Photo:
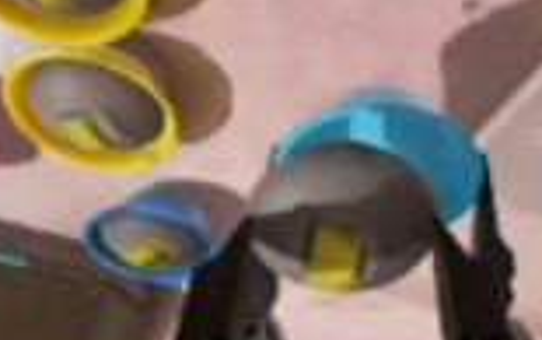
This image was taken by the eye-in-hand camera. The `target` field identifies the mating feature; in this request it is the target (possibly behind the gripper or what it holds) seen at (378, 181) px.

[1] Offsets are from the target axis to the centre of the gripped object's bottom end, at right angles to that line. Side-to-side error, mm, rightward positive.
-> -12 mm
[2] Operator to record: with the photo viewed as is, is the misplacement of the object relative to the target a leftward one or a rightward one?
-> Leftward
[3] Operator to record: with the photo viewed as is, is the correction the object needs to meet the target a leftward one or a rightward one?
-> Rightward
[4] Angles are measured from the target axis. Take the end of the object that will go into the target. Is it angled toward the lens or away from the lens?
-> Away from the lens
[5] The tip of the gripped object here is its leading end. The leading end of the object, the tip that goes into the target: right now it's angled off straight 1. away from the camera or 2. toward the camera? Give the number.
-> 1
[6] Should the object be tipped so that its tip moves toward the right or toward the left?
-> Its tip should move toward the right.
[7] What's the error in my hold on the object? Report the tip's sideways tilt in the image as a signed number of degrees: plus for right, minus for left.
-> -3°
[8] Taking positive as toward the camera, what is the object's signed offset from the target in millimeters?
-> +7 mm
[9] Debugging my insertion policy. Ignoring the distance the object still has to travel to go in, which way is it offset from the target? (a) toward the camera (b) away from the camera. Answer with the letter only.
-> a
